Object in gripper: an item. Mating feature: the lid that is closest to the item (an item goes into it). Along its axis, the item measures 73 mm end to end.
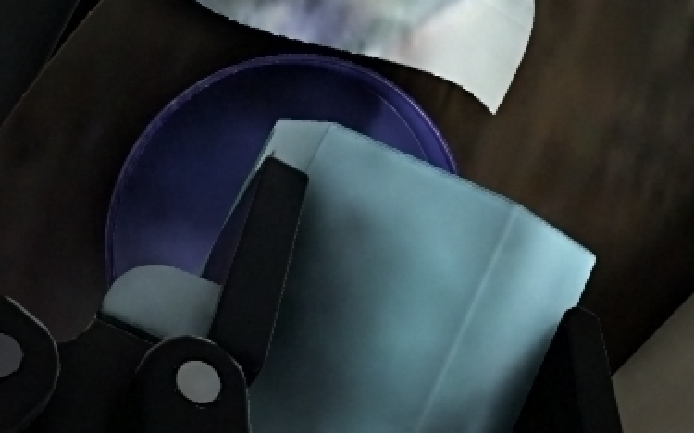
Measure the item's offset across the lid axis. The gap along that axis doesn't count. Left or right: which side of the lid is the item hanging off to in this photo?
left

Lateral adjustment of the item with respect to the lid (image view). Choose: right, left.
Right
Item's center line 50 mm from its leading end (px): (379, 330)

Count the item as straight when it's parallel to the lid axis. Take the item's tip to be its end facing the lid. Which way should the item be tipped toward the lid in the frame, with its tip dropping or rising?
rising
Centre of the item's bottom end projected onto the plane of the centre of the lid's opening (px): (289, 248)
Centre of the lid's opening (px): (301, 240)
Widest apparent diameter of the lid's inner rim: 373 px
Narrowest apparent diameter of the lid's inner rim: 342 px
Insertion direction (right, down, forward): [-0.33, 0.03, 0.94]
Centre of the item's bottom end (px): (323, 271)
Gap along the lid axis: 0.028 m
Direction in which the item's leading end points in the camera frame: [-0.20, 0.07, 0.98]

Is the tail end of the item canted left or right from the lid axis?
Left

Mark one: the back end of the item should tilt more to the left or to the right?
right
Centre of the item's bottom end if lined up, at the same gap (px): (337, 263)
